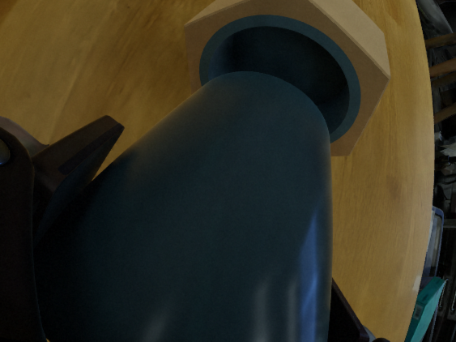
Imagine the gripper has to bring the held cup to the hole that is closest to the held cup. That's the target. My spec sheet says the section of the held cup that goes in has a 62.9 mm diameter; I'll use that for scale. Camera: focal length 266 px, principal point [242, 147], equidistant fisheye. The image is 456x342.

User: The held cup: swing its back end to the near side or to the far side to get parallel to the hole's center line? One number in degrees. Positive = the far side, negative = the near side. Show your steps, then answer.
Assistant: Leading end at [258, 133]
50 mm back along its center line: [204, 250]
If it were straight, that would be at [203, 254]
The difference has a component of 3.6 px to the near side
At about 0.69 px/mm, that's 3.6 / 0.69 = 5.2 mm
Its back end leans asin(5.2 / 50) = 6° that way, so its leading end points to the far side
Answer: 6
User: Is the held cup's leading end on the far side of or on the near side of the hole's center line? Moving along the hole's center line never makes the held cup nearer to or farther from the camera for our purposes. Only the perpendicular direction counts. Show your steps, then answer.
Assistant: Leading end at [258, 133], hole at [275, 94]
Gap along the axis ≈ 23.2 mm
Pushed straight in, it lands at [274, 96]
Its miss has a component of 2.4 px to the far side
Scale that way ≈ 1.69 px/mm
Offset = 2.4 / 1.69 = 1.4 mm
Answer: Far side
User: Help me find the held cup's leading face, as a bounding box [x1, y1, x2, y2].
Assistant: [194, 69, 329, 180]
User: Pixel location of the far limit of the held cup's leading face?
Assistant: [240, 172]
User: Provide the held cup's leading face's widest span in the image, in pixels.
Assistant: 141
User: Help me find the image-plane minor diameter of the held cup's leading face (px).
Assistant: 103
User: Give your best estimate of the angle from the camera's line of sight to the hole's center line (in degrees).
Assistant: 41
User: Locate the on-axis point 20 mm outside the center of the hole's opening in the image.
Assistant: [261, 125]
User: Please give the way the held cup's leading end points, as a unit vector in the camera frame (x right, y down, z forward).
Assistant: [0.33, -0.67, 0.66]
